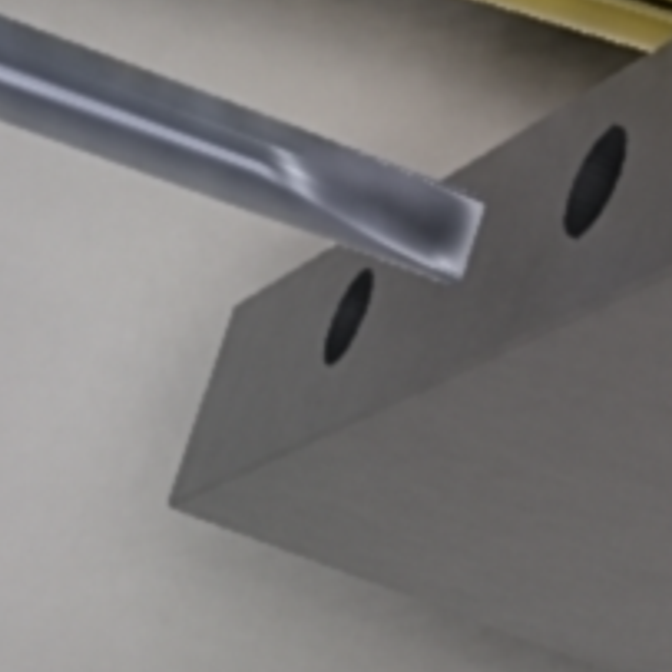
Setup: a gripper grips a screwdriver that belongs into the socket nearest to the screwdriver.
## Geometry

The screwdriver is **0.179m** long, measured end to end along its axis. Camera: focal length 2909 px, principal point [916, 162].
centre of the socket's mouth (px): [595, 181]
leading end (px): [470, 242]
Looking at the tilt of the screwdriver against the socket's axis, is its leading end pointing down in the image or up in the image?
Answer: up
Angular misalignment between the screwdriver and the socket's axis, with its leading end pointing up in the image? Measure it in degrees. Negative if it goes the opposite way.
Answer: 3
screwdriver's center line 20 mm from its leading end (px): [101, 105]
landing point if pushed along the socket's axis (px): [552, 277]
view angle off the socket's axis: 71°
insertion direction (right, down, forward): [0.82, 0.39, 0.42]
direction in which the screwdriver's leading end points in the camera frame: [0.88, 0.35, 0.32]
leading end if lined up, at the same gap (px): [514, 145]
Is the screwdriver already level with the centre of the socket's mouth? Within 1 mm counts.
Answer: no
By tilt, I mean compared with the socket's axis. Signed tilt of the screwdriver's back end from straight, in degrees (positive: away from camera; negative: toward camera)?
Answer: +6°
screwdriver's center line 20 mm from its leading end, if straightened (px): [114, 89]
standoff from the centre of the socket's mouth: 5 mm
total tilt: 7°
